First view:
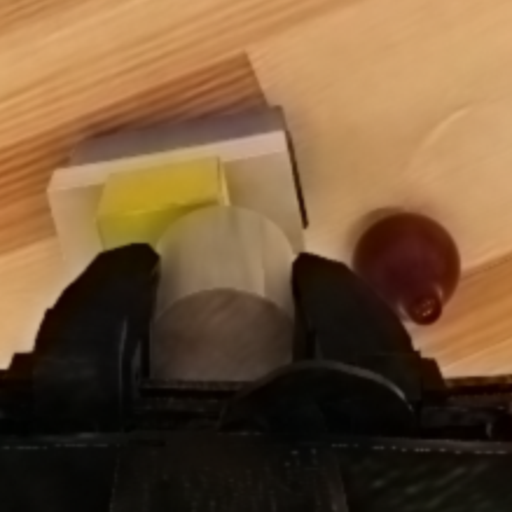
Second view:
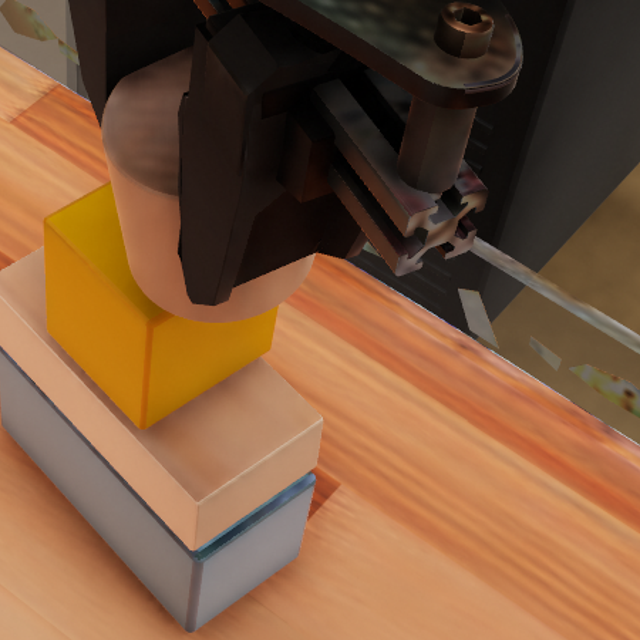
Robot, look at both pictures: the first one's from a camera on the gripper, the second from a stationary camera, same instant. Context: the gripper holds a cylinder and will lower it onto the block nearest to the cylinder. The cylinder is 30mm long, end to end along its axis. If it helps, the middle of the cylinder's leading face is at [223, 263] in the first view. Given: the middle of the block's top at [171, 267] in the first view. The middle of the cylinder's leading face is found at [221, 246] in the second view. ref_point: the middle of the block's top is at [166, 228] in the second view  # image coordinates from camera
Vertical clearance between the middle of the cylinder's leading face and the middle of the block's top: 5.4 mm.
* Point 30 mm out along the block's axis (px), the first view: [165, 332]
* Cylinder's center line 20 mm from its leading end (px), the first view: [223, 320]
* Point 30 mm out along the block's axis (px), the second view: [175, 89]
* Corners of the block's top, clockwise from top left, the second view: [39, 216], [181, 137], [294, 239], [150, 327]
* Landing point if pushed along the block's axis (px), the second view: [219, 269]
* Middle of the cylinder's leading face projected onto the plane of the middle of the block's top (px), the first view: [223, 253]
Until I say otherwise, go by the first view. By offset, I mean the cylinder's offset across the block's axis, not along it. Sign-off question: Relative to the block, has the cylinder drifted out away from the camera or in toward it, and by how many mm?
In toward the camera, 4.0 mm
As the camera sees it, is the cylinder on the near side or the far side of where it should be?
the near side
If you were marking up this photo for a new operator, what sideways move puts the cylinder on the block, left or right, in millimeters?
Left, 11.0 mm
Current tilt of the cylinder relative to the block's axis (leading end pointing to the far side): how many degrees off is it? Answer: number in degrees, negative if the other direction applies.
-10
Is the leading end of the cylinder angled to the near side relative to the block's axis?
Yes
